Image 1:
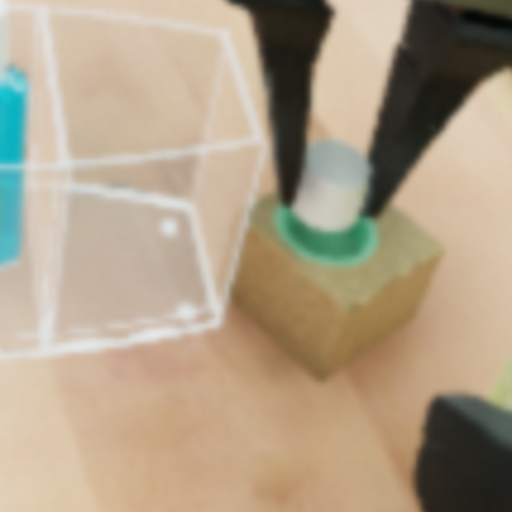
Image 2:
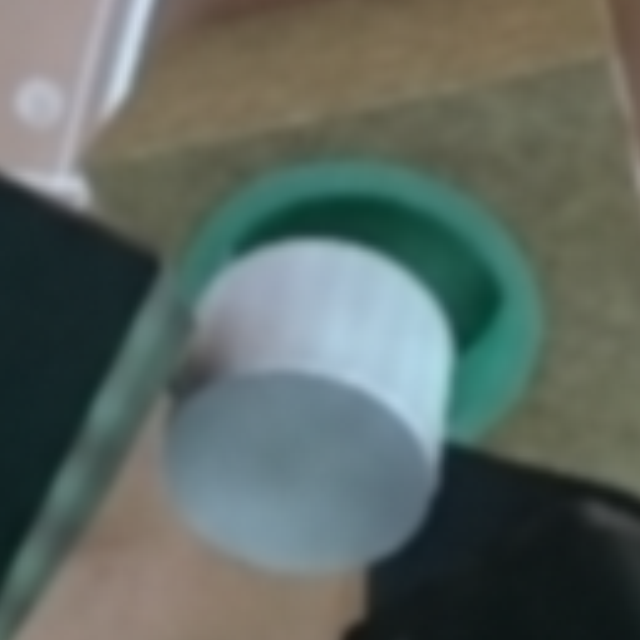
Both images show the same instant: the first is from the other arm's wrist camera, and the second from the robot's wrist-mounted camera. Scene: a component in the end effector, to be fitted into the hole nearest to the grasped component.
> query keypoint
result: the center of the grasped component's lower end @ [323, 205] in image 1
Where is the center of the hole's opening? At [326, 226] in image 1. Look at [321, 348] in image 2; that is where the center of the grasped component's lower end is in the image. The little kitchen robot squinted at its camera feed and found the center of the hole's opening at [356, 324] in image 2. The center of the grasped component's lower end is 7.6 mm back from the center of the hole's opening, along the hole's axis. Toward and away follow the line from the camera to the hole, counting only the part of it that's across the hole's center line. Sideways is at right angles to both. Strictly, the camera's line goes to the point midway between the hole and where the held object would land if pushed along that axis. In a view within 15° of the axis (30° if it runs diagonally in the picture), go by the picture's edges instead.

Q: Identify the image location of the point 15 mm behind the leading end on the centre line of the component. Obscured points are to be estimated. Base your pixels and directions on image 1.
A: [335, 170]
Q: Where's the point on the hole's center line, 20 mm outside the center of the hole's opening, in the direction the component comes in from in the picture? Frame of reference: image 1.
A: [341, 179]
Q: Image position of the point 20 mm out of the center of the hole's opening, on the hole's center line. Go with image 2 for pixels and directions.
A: [329, 453]
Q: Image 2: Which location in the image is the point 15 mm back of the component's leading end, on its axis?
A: [299, 453]
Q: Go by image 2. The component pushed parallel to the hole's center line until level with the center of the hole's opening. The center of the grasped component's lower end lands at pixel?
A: [332, 304]
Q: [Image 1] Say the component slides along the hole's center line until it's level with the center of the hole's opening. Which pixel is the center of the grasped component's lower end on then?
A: [317, 223]
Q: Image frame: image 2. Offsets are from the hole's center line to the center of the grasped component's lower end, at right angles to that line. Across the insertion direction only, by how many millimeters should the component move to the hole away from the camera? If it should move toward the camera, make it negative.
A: +1.7 mm
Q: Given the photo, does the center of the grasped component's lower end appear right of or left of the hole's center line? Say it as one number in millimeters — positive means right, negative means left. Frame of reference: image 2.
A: -2.7
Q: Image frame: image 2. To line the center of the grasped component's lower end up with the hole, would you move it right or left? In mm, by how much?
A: right, 2.7 mm
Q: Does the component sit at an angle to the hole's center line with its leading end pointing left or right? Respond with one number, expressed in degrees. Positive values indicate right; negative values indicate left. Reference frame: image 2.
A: -1.4
